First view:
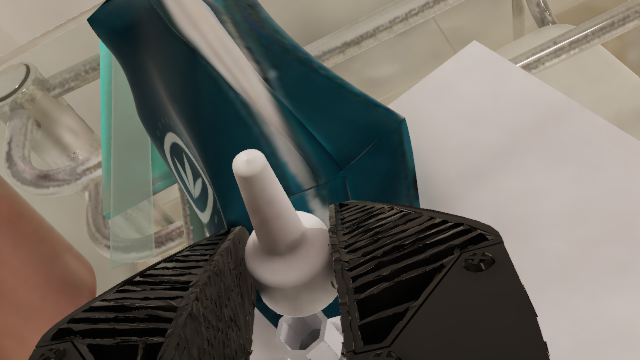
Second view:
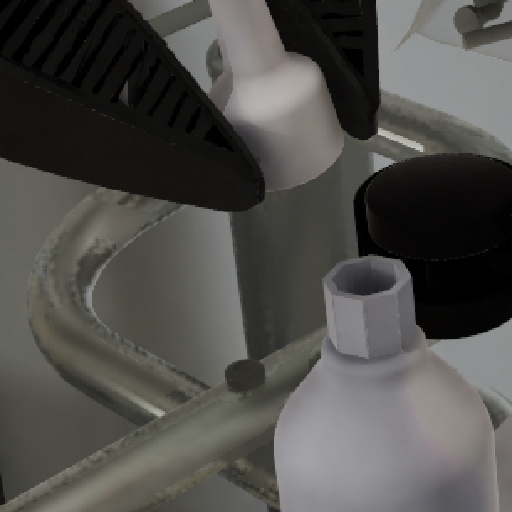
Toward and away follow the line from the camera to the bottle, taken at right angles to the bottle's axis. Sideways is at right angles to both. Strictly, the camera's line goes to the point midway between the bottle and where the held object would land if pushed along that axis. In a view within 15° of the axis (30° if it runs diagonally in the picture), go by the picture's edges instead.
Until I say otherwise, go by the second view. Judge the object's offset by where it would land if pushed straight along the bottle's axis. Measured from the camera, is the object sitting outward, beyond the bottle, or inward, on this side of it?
Inward
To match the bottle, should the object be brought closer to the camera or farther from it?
Farther
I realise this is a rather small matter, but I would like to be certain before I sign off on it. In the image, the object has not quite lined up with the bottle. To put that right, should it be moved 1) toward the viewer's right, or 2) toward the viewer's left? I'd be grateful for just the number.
1
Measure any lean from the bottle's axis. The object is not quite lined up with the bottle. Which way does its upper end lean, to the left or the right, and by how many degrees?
To the left, 9.4°
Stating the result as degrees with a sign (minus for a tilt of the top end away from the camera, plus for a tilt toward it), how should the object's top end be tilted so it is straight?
-3.7°
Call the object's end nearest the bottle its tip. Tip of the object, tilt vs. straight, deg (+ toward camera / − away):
-3.7°
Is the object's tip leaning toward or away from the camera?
It's leaning away from the camera.
